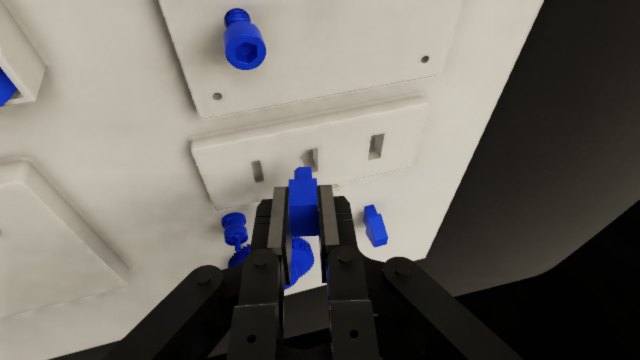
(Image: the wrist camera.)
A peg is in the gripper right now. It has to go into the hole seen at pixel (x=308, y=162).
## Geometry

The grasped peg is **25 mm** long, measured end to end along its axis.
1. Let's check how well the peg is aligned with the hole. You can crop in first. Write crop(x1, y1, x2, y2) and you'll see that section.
crop(210, 110, 360, 260)
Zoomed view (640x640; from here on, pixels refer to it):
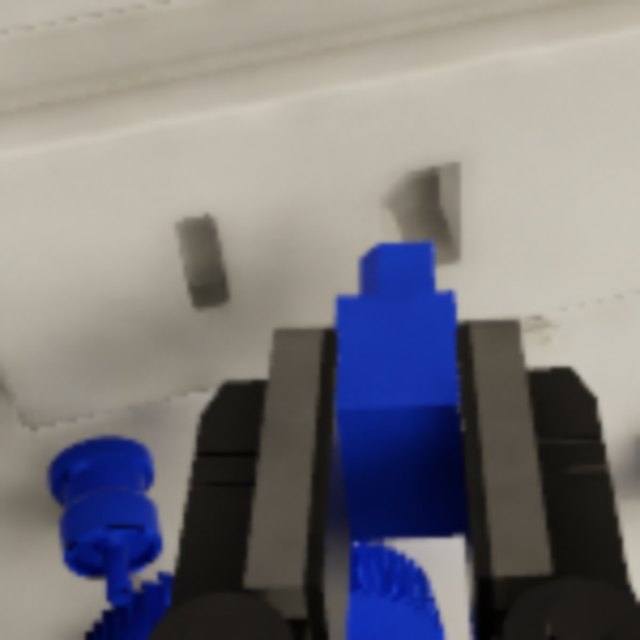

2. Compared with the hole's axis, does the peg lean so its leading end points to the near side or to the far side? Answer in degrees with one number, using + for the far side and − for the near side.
9

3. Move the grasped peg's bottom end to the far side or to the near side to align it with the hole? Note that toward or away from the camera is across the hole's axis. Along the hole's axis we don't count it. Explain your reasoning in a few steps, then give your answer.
Leading end at [399, 297], hole at [420, 222]
Gap along the axis ≈ 17.0 mm
Pushed straight in, it lands at [365, 188]
Its miss has a component of 50.0 px to the near side
Scale that way ≈ 5.47 px/mm
Offset = 50.0 / 5.47 = 9.1 mm
=> far side

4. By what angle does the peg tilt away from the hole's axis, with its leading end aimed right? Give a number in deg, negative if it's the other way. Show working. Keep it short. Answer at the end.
Leading end at [399, 297]
20 mm back along its center line: [402, 434]
If it were straight, that would be at [446, 442]
The difference has a component of 39.0 px left
At about 9.7 px/mm, that's 39.0 / 9.7 = 4.0 mm
Its rear end leans asin(4.0 / 20) = 12° that way, so its leading end points right
=> 12
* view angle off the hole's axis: 50°
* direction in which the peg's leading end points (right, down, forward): [-0.04, -0.70, 0.71]
